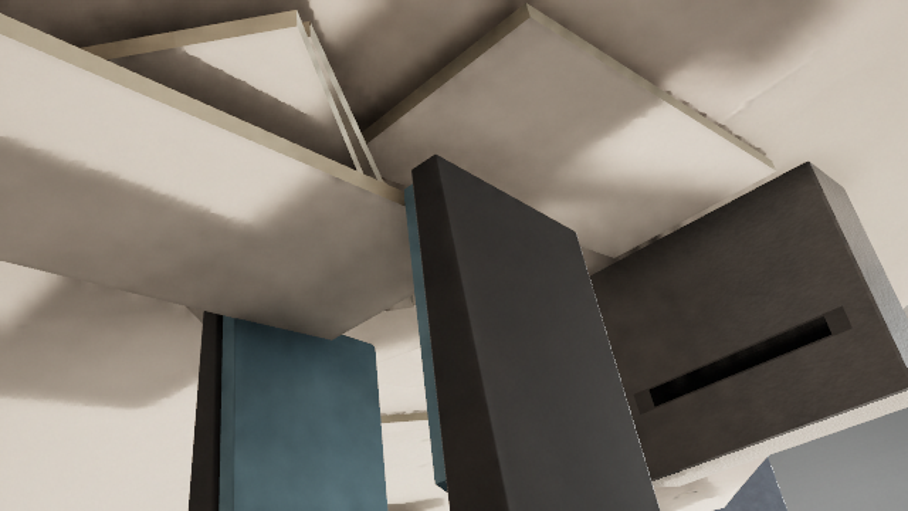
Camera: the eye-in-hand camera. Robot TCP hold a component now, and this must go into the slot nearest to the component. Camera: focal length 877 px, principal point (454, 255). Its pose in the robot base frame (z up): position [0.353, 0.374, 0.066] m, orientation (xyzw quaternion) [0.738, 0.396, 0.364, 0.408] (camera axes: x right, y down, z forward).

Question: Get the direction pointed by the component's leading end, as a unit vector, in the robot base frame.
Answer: [0.96, 0.26, 0.08]
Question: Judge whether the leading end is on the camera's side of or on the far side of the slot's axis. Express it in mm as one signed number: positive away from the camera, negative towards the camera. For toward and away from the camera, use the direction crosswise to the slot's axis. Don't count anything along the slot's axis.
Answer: 23.8
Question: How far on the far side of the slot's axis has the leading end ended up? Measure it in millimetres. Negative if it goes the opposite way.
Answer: 23.8
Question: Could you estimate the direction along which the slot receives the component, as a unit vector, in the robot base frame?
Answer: [0.96, 0.28, 0.00]
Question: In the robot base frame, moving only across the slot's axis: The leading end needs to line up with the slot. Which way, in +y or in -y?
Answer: +y
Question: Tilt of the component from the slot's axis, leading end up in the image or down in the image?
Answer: down
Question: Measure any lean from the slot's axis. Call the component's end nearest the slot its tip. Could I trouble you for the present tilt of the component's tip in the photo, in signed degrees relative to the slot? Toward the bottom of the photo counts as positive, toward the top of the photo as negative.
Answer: +4.5°
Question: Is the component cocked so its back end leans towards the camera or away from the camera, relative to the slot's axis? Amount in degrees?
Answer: away, 1.5°
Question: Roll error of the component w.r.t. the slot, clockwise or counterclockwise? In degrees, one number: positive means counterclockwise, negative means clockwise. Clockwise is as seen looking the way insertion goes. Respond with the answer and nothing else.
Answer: -0.6
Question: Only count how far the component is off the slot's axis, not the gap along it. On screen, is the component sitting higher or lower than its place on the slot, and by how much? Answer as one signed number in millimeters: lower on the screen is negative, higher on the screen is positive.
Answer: +0.8 mm
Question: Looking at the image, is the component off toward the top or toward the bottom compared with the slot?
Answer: It's off toward the top of the image.
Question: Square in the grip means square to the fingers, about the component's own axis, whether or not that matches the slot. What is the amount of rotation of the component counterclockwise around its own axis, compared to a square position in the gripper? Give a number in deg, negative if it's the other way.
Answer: 0.5
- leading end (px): (407, 290)
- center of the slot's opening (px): (734, 363)
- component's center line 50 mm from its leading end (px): (99, 189)
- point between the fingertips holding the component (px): (385, 278)
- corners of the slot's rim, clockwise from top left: (648, 389), (823, 315), (832, 334), (654, 406)
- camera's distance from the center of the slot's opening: 17.7 cm
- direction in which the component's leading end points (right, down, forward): [0.65, 0.25, 0.71]
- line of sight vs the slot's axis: 23.6°
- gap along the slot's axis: 66.6 mm
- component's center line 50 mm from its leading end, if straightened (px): (95, 224)
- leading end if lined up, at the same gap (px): (529, 321)
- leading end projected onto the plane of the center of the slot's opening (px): (627, 337)
